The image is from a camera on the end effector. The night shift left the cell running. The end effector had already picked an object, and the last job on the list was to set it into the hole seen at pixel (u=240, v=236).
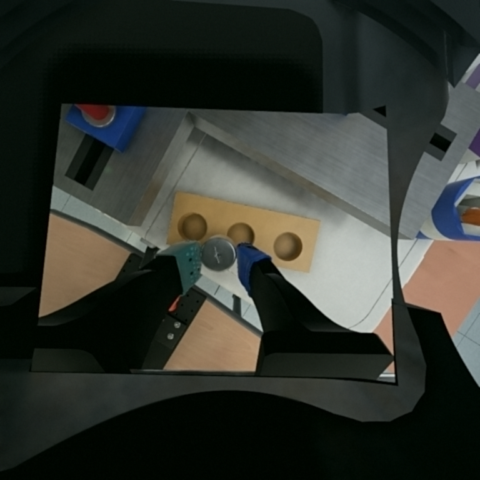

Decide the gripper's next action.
Tilt the object's tail end 6° toward the top of the picture, pivoting on its leading end. Move the object 0.015 m to the right and 0.010 m toward the top of the picture. Then push it straight in.
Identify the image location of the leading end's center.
(220,250)
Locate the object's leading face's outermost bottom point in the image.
(220,266)
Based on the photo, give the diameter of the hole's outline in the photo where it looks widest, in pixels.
30
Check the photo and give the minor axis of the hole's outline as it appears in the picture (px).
29
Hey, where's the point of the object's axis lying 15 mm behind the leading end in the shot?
(217,255)
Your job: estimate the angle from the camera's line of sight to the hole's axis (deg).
2
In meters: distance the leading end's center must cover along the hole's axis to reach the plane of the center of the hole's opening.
Unclear when looking along the axis: probably 0.011 to 0.026 m. A look from the side would settle it.
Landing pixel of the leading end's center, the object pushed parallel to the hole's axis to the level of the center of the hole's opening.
(222,248)
